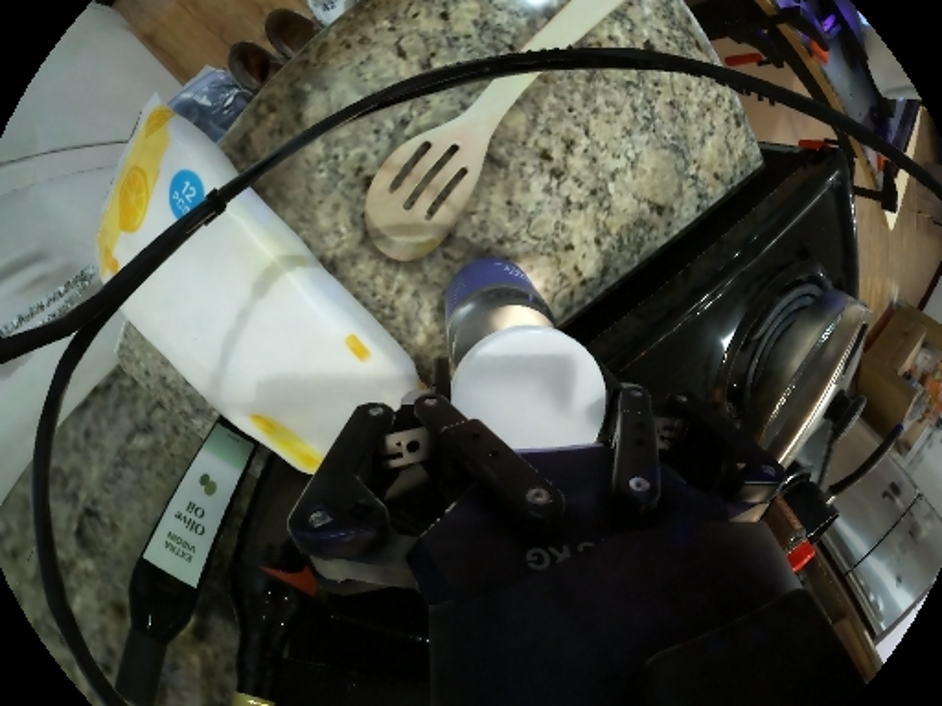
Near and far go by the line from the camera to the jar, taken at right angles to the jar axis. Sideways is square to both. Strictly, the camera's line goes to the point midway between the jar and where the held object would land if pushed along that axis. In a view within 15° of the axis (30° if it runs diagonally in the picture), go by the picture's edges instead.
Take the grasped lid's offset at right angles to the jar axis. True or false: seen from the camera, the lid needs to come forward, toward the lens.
False
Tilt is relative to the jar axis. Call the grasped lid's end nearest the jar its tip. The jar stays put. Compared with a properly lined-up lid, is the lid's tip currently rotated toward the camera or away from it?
The tip is rotated 19° away from the camera.
